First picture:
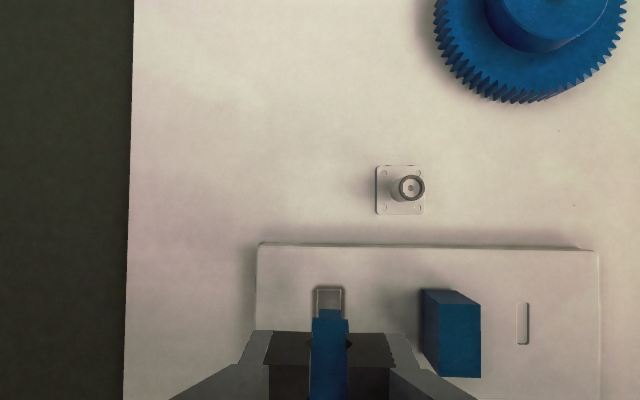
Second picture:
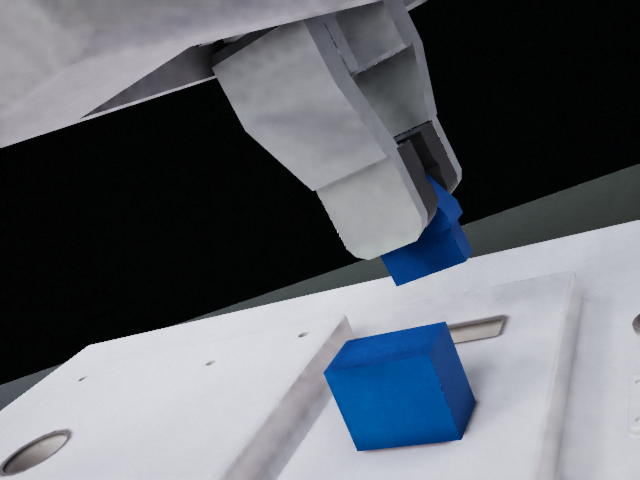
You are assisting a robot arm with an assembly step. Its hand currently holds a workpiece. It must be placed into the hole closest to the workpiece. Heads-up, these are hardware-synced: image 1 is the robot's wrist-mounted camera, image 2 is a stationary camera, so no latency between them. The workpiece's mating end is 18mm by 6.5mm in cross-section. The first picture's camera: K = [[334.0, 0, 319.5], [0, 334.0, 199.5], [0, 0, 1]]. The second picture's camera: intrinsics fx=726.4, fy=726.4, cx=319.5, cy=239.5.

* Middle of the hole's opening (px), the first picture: (328, 318)
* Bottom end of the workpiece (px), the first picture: (329, 338)
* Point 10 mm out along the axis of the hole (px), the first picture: (329, 329)
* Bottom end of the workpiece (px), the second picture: (434, 269)
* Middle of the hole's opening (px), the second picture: (458, 333)
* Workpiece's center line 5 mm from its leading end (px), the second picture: (424, 249)
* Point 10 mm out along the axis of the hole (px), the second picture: (444, 295)
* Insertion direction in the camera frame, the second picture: [0.37, 0.90, 0.22]
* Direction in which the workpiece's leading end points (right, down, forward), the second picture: [0.47, 0.87, 0.15]
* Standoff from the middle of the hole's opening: 16.7 mm
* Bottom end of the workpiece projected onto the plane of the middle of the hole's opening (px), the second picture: (458, 333)
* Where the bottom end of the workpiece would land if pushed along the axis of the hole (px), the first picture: (329, 319)
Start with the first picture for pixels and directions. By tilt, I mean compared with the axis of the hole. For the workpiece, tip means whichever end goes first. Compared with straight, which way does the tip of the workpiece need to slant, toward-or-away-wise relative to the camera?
Away from the camera
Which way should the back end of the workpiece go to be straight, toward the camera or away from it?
Toward the camera, by 7°.
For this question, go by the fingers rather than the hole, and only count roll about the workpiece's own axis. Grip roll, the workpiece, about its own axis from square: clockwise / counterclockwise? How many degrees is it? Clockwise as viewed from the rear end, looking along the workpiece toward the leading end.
0 degrees
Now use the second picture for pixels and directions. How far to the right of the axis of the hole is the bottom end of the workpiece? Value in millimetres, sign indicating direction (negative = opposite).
-0.1
